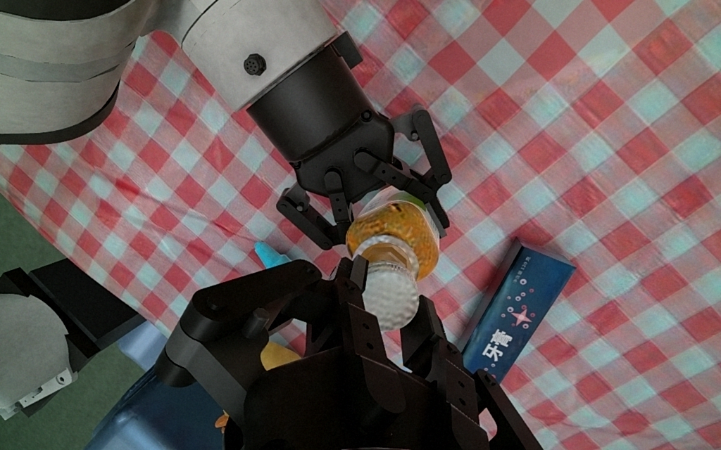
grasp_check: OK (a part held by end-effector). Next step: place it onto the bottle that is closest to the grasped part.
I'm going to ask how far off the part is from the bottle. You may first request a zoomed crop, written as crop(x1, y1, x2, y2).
crop(320, 240, 440, 360)
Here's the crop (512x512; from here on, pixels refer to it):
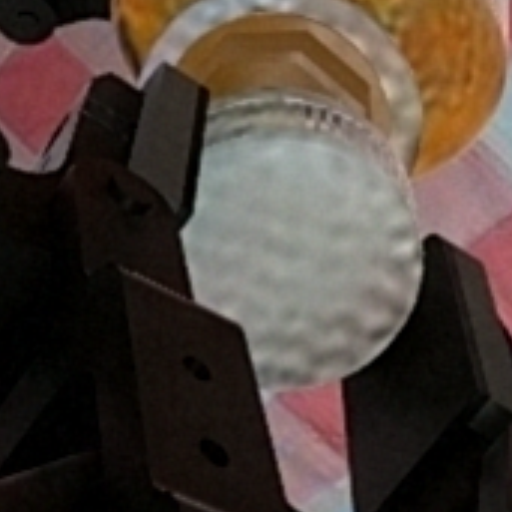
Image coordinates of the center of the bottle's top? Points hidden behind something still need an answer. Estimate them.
(266, 149)
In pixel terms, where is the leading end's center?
(274, 216)
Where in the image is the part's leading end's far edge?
(236, 334)
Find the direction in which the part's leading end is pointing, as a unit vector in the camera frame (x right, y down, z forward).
[0.05, -0.27, 0.96]
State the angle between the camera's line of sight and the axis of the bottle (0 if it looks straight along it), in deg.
25
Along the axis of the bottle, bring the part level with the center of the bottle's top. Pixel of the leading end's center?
(290, 161)
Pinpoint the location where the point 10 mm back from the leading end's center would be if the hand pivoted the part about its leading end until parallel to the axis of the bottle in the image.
(263, 252)
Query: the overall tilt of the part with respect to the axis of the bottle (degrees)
8
